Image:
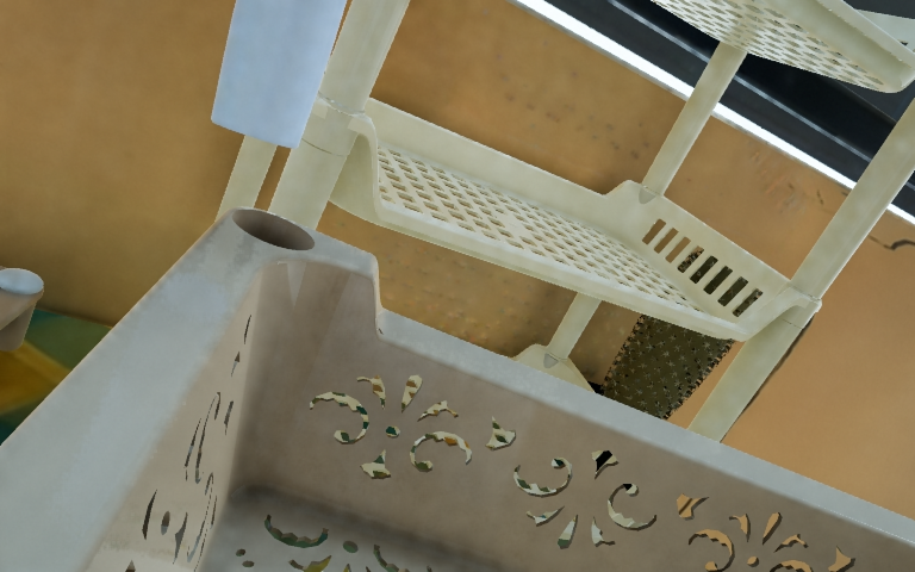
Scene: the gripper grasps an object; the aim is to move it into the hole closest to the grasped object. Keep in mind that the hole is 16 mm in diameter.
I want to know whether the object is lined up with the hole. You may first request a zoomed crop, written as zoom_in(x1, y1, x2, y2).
zoom_in(40, 0, 360, 320)
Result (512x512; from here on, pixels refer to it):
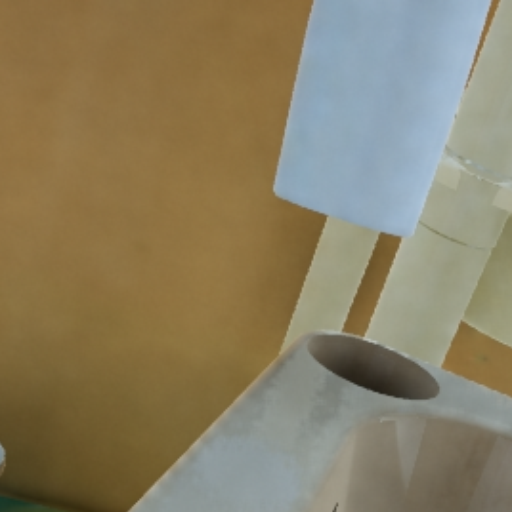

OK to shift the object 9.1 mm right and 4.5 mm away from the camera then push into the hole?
Not yet. Tilt the object's back end 4.9° right and 9.8° toward the camera, pivoting on its leading end. Then make that move, and push it straight in.

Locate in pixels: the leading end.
[343, 215]

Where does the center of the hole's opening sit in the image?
[374, 367]

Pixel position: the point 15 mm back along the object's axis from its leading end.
[381, 79]

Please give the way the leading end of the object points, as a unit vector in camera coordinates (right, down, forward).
[-0.32, 0.93, 0.18]

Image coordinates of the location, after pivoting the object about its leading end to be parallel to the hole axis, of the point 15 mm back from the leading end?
[392, 85]

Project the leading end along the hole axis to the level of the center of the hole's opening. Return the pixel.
[293, 351]
